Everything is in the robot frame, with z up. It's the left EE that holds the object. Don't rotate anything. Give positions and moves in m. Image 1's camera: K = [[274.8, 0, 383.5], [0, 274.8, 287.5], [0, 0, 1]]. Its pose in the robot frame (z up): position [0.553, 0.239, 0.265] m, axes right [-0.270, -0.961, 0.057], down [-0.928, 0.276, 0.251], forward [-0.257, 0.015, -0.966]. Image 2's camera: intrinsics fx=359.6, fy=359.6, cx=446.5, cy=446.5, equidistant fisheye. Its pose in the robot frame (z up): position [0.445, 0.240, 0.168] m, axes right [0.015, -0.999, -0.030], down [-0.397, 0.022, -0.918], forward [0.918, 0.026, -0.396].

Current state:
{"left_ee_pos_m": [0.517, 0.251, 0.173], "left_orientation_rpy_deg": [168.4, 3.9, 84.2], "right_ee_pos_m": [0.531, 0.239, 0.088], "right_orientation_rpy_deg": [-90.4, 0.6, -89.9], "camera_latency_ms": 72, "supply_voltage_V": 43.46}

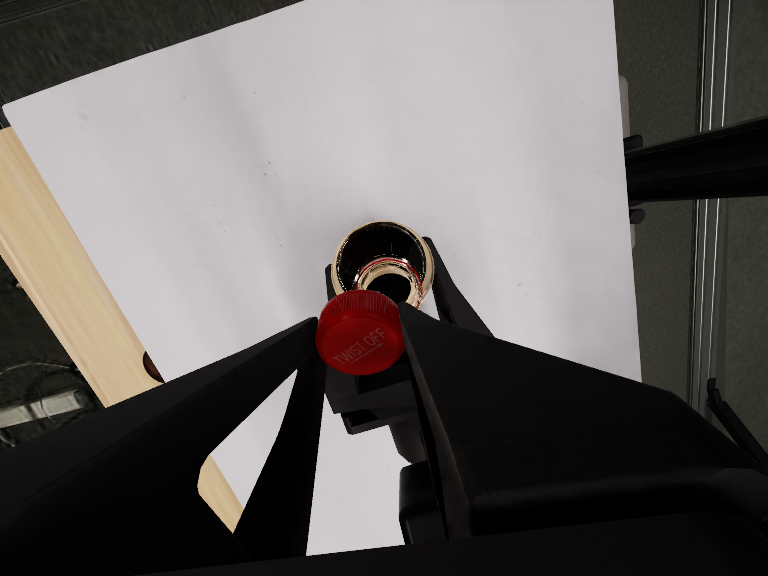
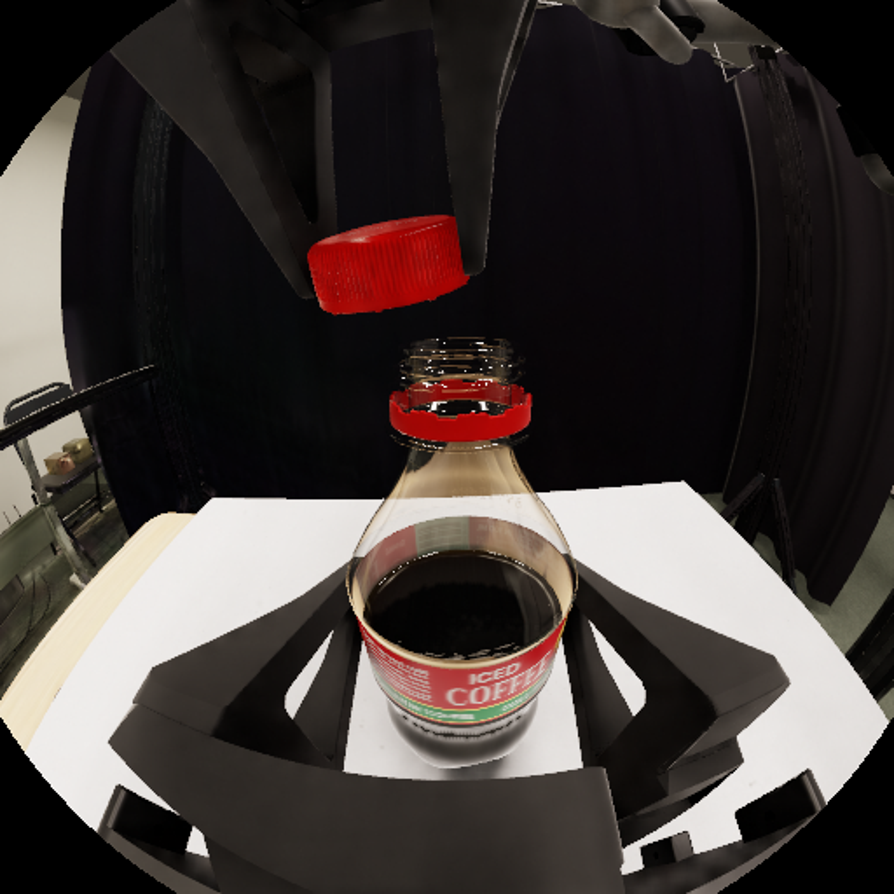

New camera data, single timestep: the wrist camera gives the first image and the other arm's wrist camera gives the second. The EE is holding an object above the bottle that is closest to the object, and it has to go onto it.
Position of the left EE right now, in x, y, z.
[0.517, 0.251, 0.173]
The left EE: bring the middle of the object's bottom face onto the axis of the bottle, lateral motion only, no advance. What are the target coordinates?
[0.518, 0.239, 0.173]
